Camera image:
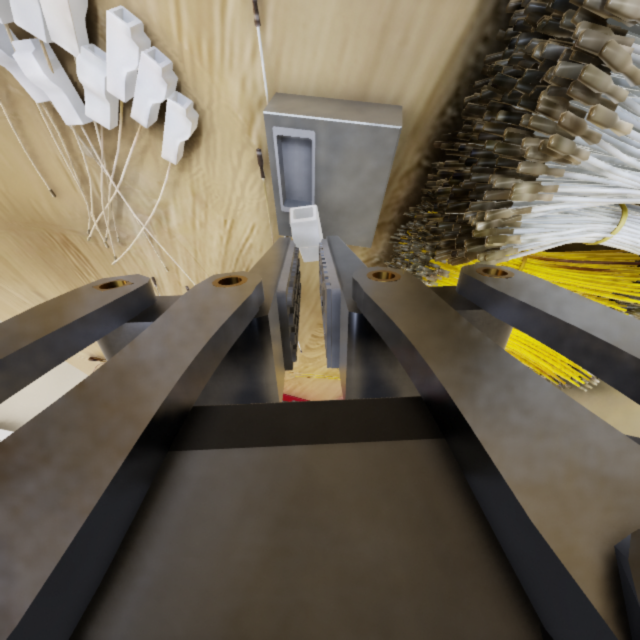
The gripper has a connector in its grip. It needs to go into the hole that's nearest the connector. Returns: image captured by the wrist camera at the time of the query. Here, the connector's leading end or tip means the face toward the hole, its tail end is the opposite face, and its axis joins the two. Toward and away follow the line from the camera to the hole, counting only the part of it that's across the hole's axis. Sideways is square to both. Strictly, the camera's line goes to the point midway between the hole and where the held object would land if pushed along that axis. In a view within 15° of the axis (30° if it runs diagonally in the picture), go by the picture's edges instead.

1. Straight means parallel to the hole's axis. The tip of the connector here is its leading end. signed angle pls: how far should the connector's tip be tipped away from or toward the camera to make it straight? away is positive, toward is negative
+9°
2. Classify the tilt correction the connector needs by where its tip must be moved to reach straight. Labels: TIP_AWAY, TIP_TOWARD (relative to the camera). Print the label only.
TIP_AWAY
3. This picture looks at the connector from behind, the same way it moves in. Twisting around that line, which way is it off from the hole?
Counterclockwise.
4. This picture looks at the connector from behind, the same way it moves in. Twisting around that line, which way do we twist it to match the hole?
Clockwise.
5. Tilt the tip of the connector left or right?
Right
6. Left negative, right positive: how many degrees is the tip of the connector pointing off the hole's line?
-16°
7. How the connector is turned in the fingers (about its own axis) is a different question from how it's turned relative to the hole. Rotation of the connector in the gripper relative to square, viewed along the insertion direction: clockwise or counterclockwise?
Counterclockwise
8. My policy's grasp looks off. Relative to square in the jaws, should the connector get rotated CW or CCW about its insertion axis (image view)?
CW
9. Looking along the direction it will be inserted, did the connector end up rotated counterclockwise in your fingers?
Yes
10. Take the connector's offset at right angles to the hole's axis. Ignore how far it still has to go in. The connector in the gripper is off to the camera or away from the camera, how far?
Away from the camera, 2.4 mm.
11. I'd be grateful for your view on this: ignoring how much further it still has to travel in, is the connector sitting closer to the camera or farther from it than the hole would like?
farther
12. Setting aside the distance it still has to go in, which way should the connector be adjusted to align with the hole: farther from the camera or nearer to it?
Nearer
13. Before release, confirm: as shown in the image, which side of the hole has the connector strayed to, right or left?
Right
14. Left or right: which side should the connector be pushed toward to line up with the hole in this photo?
left
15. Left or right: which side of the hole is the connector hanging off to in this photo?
right
